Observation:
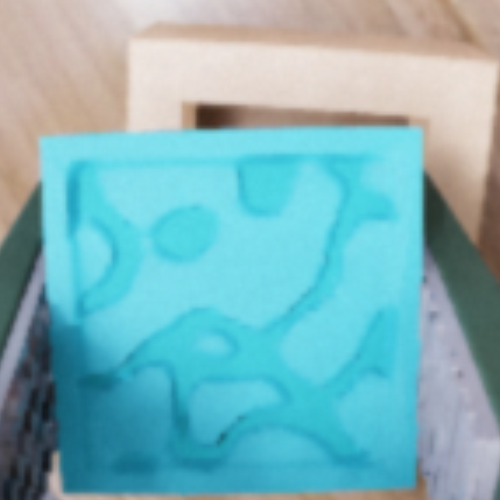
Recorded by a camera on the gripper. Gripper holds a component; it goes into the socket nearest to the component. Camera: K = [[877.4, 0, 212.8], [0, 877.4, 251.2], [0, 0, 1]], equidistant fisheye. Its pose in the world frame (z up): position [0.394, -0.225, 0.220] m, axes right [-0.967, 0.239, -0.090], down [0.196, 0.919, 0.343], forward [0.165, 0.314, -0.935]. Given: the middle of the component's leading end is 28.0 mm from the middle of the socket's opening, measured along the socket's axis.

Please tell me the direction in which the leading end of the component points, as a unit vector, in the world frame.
[0.11, 0.18, -0.98]
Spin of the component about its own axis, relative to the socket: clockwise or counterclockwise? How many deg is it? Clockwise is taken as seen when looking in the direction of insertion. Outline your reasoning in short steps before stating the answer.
Across its leading end, its midline runs from [102, 264] to [366, 258]
Matched to the socket, that would run from [102, 254] to [366, 268]
So it's rolled about 4° counterclockwise
So: Counterclockwise, 4°
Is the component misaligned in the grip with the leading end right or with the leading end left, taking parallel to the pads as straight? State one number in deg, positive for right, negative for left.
0
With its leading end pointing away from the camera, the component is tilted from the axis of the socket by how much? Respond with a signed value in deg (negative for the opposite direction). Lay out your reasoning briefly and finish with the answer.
If it were straight, the component would be seen about 21° from end-on
It's seen about 9° from end-on
Its tail end leans 21 - 9 = 12° towards the camera, so its leading end points away from the camera
So: 12
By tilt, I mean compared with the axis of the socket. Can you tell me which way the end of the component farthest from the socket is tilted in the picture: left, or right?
Right
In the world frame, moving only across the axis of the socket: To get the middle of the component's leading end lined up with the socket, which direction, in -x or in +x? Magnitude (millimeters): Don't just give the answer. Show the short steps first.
Move right ≈ 12.2 mm, along [-0.95, 0.30, 0.00]
Move away from the camera ≈ 1.3 mm, along [0.30, 0.95, 0.00]
x: 12.2 × -0.95 + 1.3 × 0.3 = -11.2 mm
So: -x, 11.2 mm
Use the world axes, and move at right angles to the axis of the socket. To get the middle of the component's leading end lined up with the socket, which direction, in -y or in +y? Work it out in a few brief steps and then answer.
Move right ≈ 12.2 mm, along [-0.95, 0.30, 0.00]
Move away from the camera ≈ 1.3 mm, along [0.30, 0.95, 0.00]
y: 12.2 × 0.3 + 1.3 × 0.95 = 4.9 mm
So: +y
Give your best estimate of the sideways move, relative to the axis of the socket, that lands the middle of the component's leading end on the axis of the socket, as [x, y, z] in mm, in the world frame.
[-11.2, 5.0, 0.0]
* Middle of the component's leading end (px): [234, 261]
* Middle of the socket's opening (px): [298, 227]
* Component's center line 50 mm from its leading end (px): [235, 320]
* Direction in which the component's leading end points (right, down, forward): [0.02, -0.14, 0.99]
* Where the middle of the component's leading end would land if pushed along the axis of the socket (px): [243, 216]
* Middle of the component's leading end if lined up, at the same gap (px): [298, 274]
